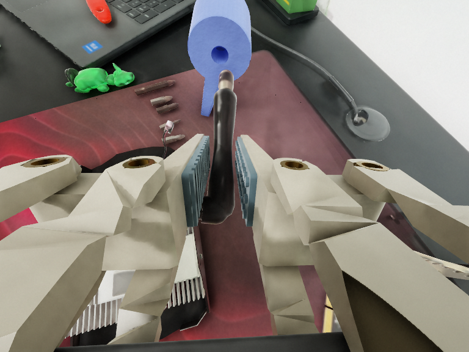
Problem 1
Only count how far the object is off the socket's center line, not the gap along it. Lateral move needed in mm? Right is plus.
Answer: -6.0 mm

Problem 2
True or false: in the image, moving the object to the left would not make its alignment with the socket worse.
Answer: True

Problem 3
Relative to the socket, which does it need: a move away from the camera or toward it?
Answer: away
